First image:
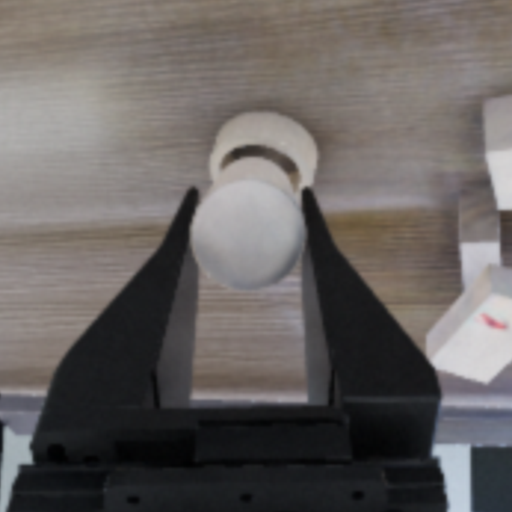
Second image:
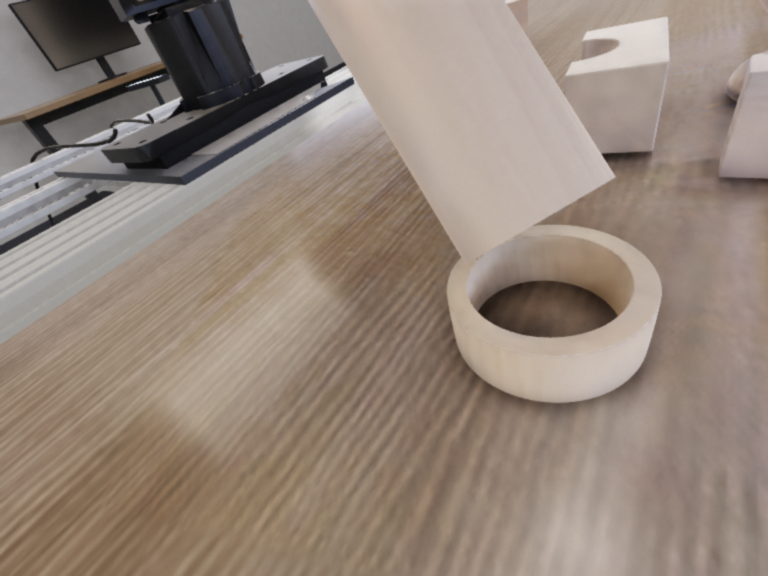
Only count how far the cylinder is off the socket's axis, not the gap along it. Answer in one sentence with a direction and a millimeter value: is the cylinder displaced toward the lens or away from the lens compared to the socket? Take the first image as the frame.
It is displaced 1.7 mm toward the lens.
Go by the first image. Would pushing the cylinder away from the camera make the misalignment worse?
No
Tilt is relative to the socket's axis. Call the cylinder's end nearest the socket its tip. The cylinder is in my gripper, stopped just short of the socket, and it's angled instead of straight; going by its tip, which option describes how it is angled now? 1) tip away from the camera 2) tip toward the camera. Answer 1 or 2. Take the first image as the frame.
1
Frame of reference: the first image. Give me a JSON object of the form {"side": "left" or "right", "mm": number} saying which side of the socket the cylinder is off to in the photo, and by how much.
{"side": "left", "mm": 0.7}
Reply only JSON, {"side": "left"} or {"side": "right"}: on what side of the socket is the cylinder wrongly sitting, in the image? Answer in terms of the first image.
{"side": "left"}
